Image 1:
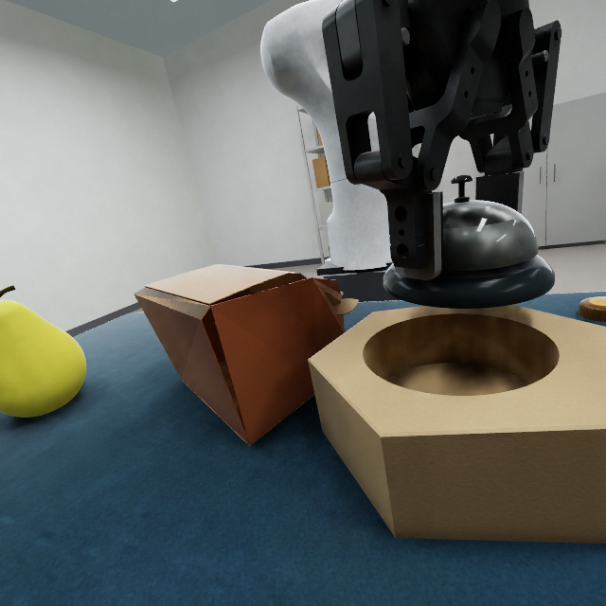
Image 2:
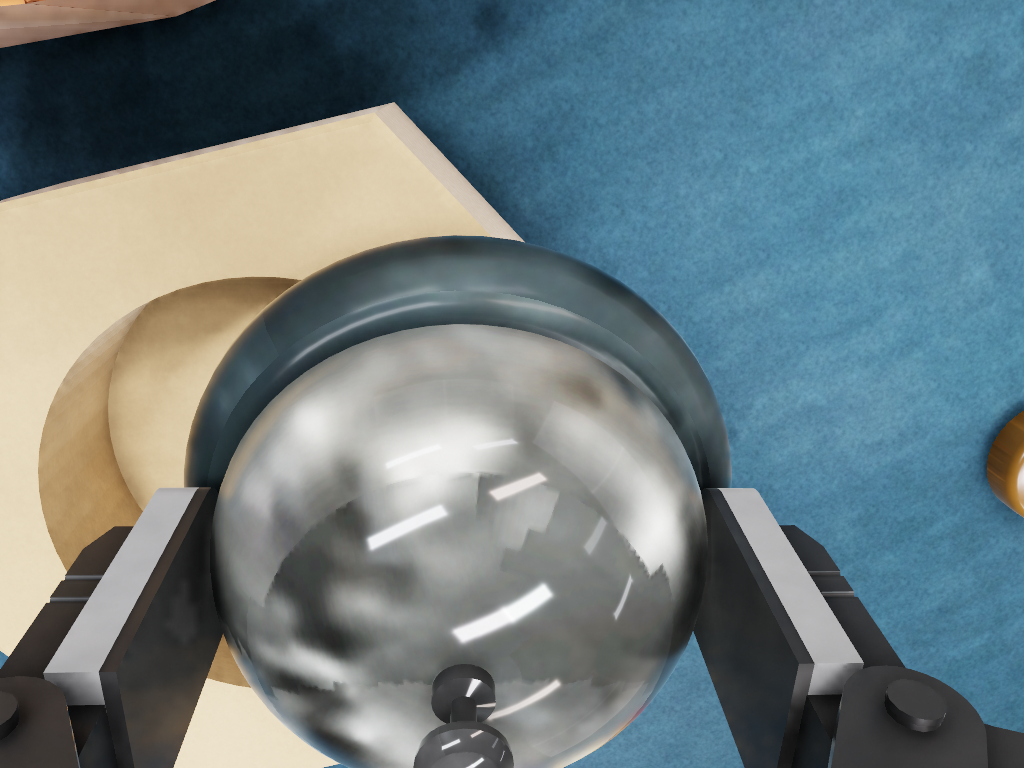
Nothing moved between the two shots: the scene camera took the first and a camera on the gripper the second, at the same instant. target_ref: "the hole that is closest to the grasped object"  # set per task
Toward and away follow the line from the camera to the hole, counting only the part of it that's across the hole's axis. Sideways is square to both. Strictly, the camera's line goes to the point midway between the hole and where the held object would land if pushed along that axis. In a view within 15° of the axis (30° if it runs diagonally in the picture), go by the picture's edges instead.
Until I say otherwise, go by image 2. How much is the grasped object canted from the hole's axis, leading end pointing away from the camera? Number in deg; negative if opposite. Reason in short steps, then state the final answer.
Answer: Leading end at (462, 494)
50 mm back along its center line: (464, 753)
If it were straight, that would be at (465, 727)
The difference has a component of 27.0 px away from the camera
At about 8.13 px/mm, that's 27.0 / 8.13 = 3.3 mm
Its rear end leans asin(3.3 / 50) = 4° that way, so its leading end points toward the camera
So: -4
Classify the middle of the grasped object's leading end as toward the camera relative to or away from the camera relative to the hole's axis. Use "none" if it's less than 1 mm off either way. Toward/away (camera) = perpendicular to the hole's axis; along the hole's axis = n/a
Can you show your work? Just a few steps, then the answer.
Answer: Image 2: leading end at (462, 494), hole at (278, 502)
Image 1: leading end at (460, 279), hole at (450, 345)
Let g be the gap along the axis, d the offset away from image 2's camera, and s the offset to the right in image 2
s ≈ 29.4 mm
In image 2 it looks -10.6 mm out along the axis: 0.5 g + 0.85 d - 0.16 s = -10.6
In image 1 it looks 35.2 mm out along the axis: 0.9 g - 0.32 d + 0.3 s = 35.2
Solving: g = 22.2 mm, d = -20.0 mm
So: Toward
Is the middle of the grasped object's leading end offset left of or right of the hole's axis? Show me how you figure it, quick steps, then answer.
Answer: Leading end at (462, 494), hole at (278, 502)
Gap along the axis ≈ 22.1 mm
Pushed straight in, it lands at (462, 437)
Its miss has a component of 165.4 px right
Scale that way ≈ 5.62 px/mm
Offset = 165.4 / 5.62 = 29.4 mm
So: Right
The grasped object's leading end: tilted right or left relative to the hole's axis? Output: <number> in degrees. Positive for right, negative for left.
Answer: -1
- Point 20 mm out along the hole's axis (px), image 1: (447, 306)
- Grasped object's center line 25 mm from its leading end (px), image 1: (461, 233)
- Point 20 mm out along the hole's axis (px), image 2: (253, 561)
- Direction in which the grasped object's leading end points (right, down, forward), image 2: [-0.06, -0.41, 0.91]
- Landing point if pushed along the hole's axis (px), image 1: (462, 317)
